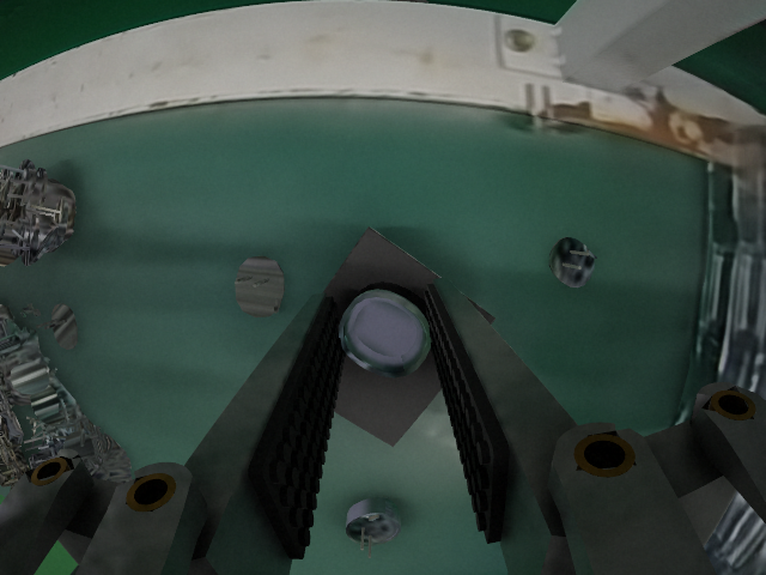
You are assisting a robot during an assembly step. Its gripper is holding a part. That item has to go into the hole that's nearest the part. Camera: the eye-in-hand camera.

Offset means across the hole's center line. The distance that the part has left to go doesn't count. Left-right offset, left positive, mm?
1.6 mm
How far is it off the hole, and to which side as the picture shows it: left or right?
1.6 mm to the left
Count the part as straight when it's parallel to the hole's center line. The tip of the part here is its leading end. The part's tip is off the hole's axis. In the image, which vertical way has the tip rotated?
Down
